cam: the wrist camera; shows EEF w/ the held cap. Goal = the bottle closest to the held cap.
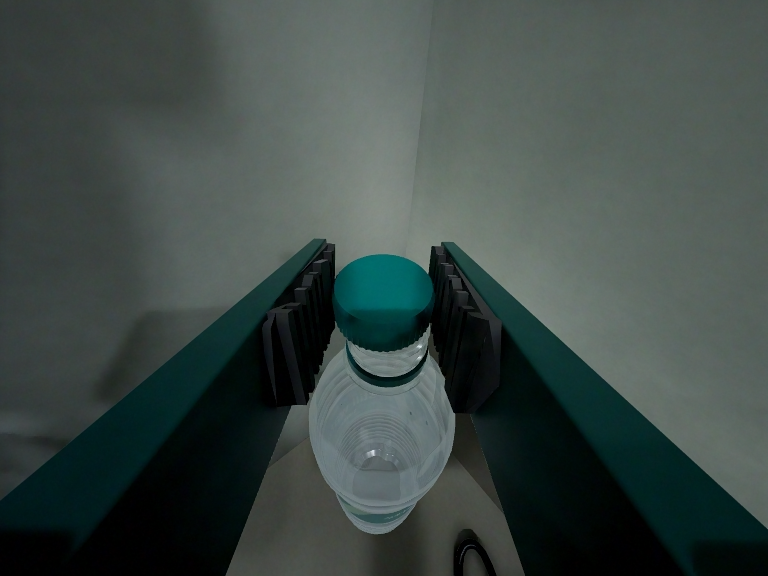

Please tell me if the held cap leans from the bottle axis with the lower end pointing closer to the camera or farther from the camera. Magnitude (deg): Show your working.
If it were straight, the held cap would be seen about 44° from end-on
It's seen about 40° from end-on
Its upper end leans 44 - 40 = 4° closer to the camera, so its lower end points farther from the camera
Answer: Farther, 4 degrees
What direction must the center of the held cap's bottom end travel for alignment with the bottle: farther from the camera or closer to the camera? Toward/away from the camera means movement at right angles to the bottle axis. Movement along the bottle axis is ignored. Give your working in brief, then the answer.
Lower end at [383, 309], bottle at [388, 321]
Gap along the axis ≈ 2.9 mm
Pushed straight on, it lands at [382, 315]
Its miss has a component of 6.2 px farther from the camera
Scale that way ≈ 2.23 px/mm
Offset = 6.2 / 2.23 = 2.8 mm
Answer: Closer
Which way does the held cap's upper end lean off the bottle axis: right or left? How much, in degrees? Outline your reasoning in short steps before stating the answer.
Lower end at [383, 309]
10 mm back along its center line: [383, 288]
If it were straight, that would be at [383, 287]
The difference has a component of 0.4 px left
At about 3.26 px/mm, that's 0.4 / 3.26 = 0.1 mm
Its upper end leans asin(0.1 / 10) = 1° that way, so its lower end points right
Answer: Left, 1 degree
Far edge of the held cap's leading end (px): [385, 277]
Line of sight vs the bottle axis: 41 degrees
